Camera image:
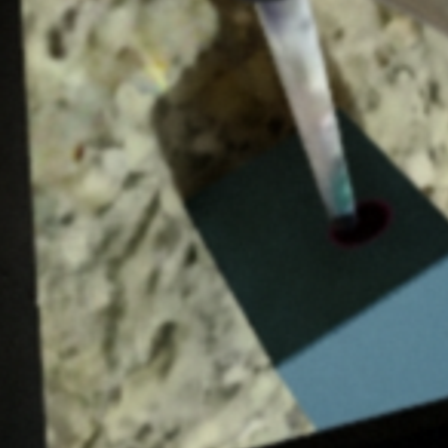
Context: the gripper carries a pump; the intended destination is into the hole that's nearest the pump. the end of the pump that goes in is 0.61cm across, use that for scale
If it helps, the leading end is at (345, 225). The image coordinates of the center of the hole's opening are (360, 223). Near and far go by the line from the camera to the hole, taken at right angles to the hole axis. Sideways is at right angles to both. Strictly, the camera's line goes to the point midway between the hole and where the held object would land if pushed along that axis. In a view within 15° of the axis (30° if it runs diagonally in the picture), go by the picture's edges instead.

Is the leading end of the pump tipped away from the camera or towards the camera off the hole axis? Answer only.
away
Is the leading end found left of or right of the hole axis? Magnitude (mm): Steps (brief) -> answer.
Leading end at (345, 225), hole at (360, 223)
Gap along the axis ≈ 0.9 mm
Pushed straight in, it lands at (347, 228)
Its miss has a component of 13.9 px left
Scale that way ≈ 5.68 px/mm
Offset = 13.9 / 5.68 = 2.4 mm
Final answer: left, 2.4 mm
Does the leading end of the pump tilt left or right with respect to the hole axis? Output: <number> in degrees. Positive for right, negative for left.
-8
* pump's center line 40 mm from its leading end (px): (294, 54)
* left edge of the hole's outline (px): (333, 237)
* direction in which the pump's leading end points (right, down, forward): [0.12, 0.64, 0.75]
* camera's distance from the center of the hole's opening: 18.5 cm
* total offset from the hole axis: 2.5 mm
